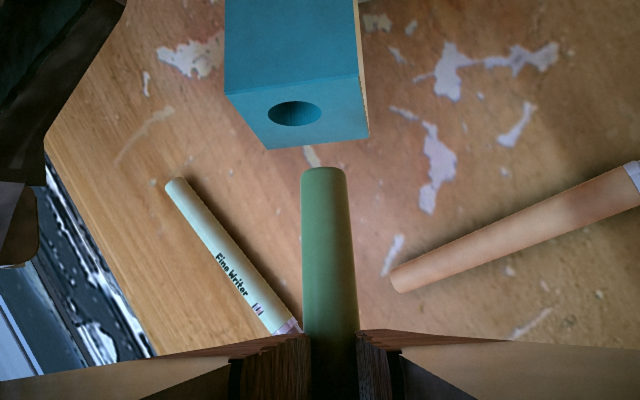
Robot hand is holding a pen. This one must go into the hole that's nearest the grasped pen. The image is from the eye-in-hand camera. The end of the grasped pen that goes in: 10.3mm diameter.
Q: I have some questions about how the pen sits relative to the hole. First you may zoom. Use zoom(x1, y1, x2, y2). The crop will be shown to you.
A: zoom(160, 40, 480, 360)
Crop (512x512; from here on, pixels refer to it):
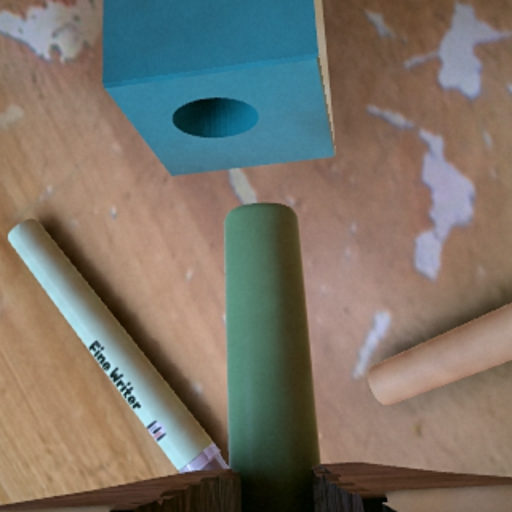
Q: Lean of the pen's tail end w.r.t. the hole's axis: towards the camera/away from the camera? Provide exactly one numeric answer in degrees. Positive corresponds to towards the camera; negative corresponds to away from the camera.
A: 1
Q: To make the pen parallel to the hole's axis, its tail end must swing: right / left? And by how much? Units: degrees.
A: 0°
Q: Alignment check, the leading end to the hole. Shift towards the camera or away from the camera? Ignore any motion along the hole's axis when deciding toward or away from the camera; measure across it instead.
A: away
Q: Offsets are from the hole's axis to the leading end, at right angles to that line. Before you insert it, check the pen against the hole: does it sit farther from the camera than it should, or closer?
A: Closer
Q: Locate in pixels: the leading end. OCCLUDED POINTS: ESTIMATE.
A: (260, 213)
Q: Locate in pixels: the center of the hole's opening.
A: (215, 118)
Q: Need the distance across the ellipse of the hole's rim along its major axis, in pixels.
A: 87 px
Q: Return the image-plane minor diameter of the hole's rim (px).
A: 40 px
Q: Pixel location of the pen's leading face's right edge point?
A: (298, 211)
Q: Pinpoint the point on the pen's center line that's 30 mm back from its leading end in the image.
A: (274, 460)
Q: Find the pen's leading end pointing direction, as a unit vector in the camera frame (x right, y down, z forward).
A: [-0.05, -0.95, 0.30]
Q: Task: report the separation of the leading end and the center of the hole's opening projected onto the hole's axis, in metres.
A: 0.0144 m
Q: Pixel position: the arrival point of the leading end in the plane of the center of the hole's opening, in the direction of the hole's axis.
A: (254, 109)
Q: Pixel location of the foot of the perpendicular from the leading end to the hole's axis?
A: (219, 220)
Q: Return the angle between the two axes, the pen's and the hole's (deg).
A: 1°
